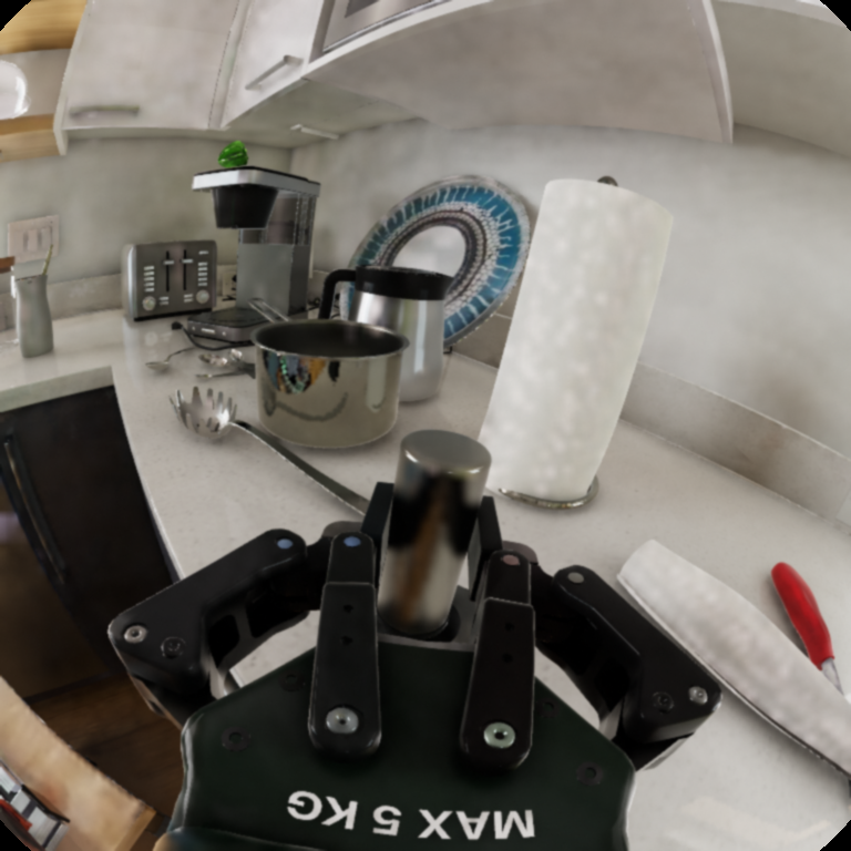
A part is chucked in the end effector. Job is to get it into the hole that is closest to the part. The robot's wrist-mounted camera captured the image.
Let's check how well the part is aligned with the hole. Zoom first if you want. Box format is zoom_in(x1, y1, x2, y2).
zoom_in(260, 460, 550, 750)
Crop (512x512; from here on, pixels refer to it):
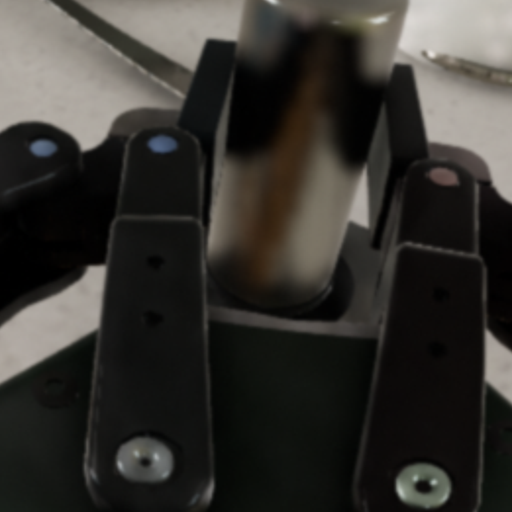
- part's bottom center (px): [268, 268]
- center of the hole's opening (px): [289, 280]
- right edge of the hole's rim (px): [354, 292]
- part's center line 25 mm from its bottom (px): [283, 197]
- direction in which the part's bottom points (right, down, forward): [-0.16, 0.92, 0.36]
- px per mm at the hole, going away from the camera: 3.0
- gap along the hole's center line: 3.5 mm
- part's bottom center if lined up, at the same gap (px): [291, 272]
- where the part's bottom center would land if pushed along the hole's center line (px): [266, 276]

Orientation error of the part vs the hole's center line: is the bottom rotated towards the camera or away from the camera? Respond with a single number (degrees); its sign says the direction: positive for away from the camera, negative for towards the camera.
-4

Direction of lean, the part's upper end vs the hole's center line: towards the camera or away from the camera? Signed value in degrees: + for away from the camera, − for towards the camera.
4

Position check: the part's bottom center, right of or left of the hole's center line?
left

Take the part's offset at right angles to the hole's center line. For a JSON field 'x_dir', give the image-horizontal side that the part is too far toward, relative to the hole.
left
